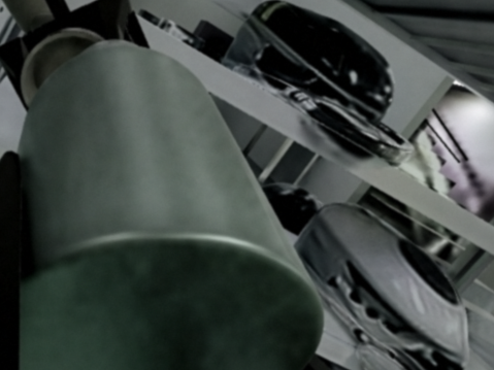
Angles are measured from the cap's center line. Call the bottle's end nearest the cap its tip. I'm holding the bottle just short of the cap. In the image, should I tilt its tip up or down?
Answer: Down
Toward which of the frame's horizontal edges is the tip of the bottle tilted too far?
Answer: Toward the top edge
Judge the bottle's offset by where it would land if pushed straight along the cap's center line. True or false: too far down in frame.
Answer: False
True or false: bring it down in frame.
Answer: True
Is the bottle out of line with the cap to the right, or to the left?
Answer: right
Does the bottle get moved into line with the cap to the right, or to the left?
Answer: left
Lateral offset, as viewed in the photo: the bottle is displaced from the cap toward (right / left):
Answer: Right
